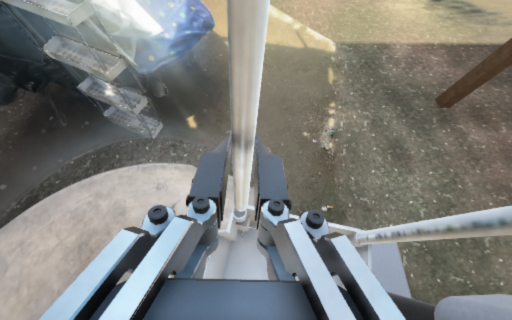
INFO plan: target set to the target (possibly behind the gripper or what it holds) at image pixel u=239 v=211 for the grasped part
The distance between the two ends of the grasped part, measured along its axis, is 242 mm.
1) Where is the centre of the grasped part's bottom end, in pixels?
(240, 205)

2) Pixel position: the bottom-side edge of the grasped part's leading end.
(240, 211)

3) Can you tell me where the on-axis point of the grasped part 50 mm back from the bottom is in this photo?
(241, 184)

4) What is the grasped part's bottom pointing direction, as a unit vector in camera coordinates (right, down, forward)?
[-0.07, 0.54, 0.84]

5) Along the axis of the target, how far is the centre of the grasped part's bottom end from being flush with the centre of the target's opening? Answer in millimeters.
Hard to tell from nearly end-on: probably 18 to 46 mm. A side view would settle it.

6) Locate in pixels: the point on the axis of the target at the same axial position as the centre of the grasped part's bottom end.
(238, 205)

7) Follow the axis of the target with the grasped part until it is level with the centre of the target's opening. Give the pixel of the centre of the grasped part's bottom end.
(241, 211)

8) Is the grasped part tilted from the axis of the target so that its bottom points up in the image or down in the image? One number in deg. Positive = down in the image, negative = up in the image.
9

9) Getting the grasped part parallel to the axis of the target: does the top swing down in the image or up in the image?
down

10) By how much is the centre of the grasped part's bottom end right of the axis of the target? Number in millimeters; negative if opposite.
2.5

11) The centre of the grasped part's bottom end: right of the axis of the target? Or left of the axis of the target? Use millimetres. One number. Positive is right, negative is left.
2.5

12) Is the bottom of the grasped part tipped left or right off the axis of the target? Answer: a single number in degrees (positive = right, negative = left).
-1
